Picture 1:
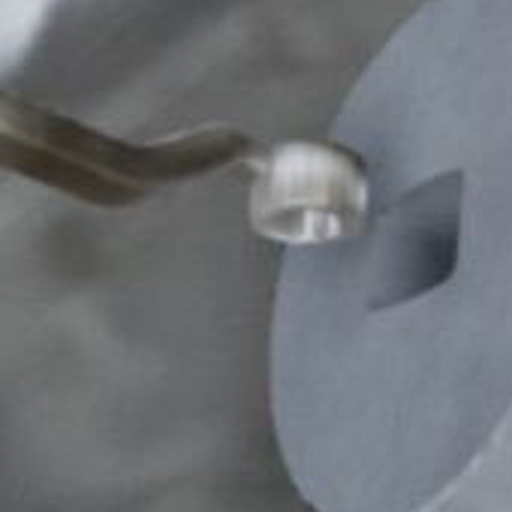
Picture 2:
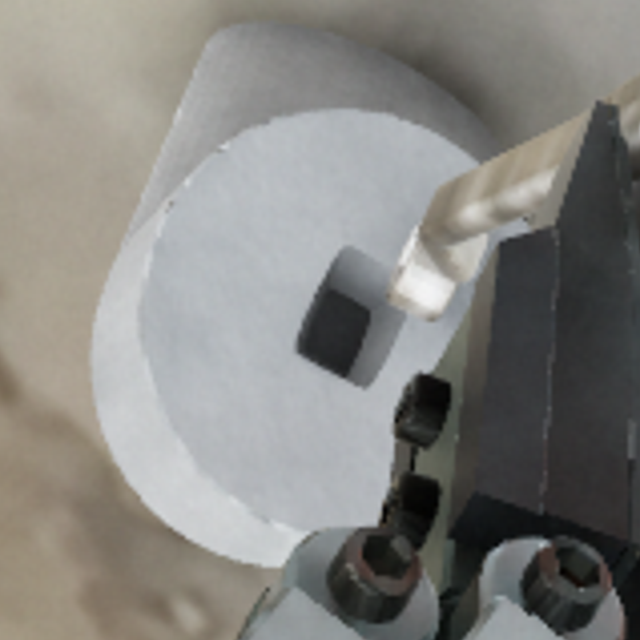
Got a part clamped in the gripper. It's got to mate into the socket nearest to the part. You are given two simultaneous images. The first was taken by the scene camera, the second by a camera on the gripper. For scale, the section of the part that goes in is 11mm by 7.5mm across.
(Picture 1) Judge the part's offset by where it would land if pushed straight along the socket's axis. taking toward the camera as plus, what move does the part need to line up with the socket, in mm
+8.4 mm
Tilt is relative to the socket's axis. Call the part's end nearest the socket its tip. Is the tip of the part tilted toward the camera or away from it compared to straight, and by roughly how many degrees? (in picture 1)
Away from the camera, 4.2°
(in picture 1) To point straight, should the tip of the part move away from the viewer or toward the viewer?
toward
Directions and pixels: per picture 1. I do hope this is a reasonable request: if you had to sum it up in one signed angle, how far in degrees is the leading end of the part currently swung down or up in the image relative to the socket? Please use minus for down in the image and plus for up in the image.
-2.5°
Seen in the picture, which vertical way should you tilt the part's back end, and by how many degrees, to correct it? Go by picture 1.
Down, 2.5°
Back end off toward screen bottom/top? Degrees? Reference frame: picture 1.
Toward screen top, 2.5°
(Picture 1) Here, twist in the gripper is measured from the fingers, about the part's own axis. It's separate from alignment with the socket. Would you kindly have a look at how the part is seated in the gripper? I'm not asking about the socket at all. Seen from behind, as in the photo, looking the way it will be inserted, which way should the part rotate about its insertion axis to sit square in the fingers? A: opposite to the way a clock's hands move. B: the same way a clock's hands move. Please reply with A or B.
A
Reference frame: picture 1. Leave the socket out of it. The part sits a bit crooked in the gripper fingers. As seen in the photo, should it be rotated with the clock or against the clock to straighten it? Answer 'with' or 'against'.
against
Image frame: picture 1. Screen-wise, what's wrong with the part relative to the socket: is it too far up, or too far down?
It's too far up on the screen.
